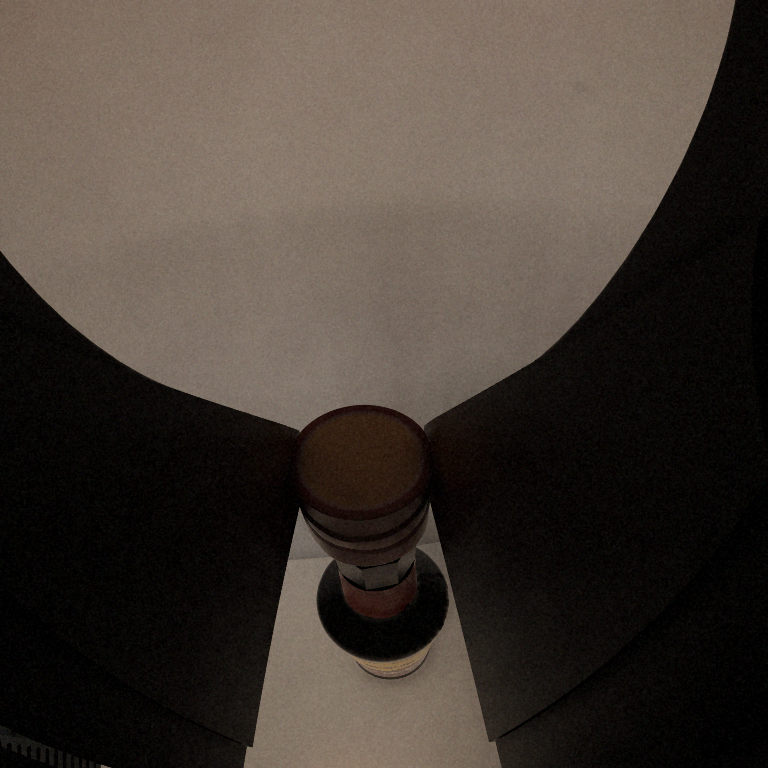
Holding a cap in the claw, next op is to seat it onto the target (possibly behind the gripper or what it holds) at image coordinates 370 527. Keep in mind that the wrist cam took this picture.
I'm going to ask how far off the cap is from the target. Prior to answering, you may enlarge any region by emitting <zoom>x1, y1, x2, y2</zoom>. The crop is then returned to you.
<zoom>300, 420, 500, 620</zoom>
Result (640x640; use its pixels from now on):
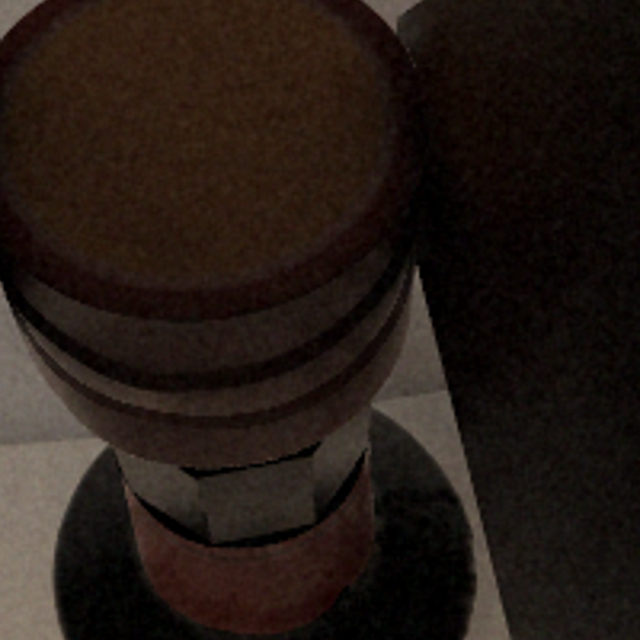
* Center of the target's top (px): [227, 344]
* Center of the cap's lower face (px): [216, 298]
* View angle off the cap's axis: 31°
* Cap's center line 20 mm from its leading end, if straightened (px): [194, 164]
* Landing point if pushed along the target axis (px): [227, 369]
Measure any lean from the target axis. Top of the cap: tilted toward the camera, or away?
Away
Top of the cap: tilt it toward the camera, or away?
Toward
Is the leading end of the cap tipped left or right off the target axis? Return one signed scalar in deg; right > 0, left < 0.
-1
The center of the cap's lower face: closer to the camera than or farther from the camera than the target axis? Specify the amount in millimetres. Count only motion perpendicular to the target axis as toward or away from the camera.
Closer, 2.6 mm
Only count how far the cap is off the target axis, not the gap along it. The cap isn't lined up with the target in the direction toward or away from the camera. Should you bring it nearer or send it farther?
Farther
